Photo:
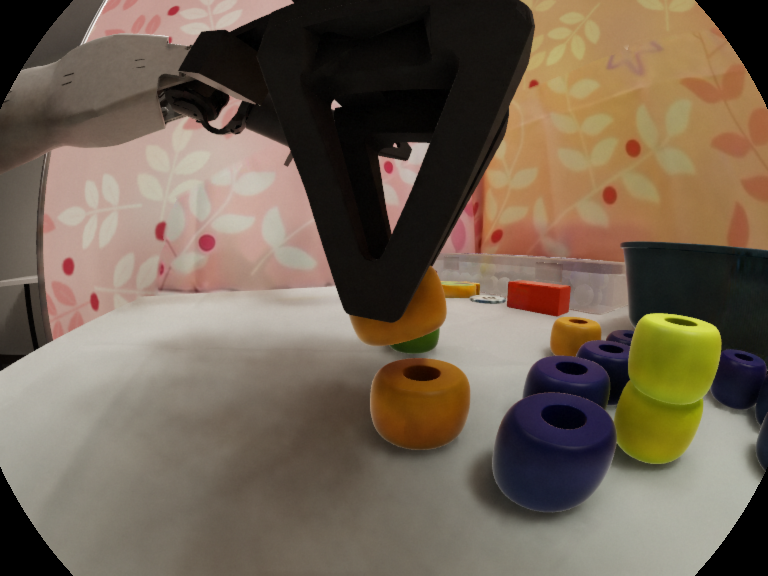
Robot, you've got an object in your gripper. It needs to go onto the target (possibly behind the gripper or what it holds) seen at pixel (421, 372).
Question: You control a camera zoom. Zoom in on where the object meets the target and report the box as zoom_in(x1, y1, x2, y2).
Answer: zoom_in(310, 280, 510, 480)
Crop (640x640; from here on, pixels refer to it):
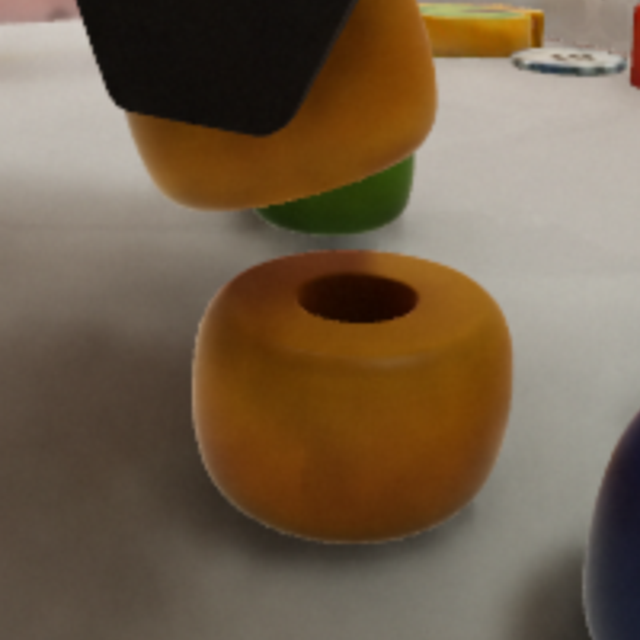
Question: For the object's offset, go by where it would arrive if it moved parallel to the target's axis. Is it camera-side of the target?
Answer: No.
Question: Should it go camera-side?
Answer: Yes.
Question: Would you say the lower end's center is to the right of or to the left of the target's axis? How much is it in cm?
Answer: 0.53 cm left
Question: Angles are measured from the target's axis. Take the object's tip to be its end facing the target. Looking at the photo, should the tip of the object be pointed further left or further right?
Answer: It should be pointed further left.
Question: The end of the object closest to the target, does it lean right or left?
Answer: It leans right.
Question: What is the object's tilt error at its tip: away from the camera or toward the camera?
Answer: The tip is off by 4.4° toward the camera.
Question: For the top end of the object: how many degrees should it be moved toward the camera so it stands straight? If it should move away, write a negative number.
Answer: +4.4°
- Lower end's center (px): x=302, y=171
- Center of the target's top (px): x=357, y=295
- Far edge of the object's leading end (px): x=309, y=146
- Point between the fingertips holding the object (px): x=239, y=82
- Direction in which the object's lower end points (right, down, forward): [0.26, 0.97, 0.02]
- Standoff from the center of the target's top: 0.86 cm
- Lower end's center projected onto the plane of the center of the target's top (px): x=300, y=257
